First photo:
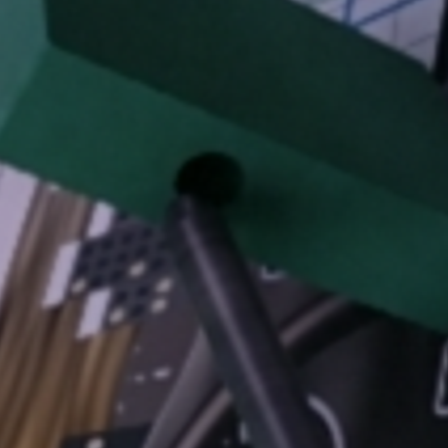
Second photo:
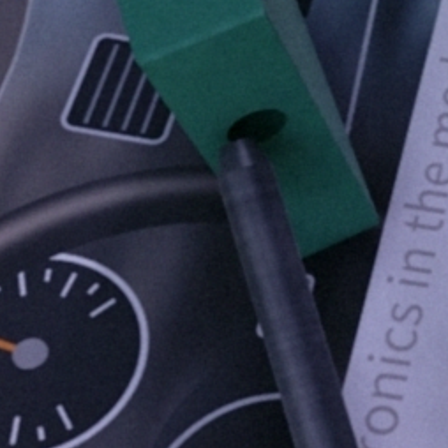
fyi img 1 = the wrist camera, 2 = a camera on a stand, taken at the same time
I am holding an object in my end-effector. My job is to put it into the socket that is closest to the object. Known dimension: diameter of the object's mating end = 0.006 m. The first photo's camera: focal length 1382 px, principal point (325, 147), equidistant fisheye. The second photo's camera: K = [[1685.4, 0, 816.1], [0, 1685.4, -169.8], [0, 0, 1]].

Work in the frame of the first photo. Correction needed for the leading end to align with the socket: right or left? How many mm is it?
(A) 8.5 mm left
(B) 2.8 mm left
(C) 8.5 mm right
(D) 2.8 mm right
D
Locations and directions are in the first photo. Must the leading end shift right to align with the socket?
Yes
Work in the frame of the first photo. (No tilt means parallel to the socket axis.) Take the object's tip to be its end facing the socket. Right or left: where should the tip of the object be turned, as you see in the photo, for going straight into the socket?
right
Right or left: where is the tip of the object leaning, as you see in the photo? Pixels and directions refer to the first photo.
left
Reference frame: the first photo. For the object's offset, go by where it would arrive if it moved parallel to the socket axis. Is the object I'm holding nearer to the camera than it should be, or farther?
It's farther than it should be.
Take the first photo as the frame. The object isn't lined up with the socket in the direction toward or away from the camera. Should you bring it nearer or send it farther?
Nearer
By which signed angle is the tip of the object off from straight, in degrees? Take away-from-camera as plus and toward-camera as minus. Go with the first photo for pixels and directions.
-12°
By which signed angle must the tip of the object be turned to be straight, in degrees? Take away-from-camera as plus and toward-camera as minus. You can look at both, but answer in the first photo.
+12°
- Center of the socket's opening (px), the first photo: (209, 181)
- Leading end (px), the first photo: (185, 207)
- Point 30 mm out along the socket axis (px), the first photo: (268, 401)
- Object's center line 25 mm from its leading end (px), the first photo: (277, 416)
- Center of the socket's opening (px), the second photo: (257, 127)
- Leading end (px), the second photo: (237, 145)
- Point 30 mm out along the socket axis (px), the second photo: (337, 360)
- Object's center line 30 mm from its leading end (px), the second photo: (314, 405)
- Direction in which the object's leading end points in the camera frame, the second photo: [-0.39, -0.86, 0.34]
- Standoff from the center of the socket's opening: 2.1 mm
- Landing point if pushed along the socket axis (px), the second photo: (232, 130)
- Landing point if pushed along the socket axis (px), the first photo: (182, 195)
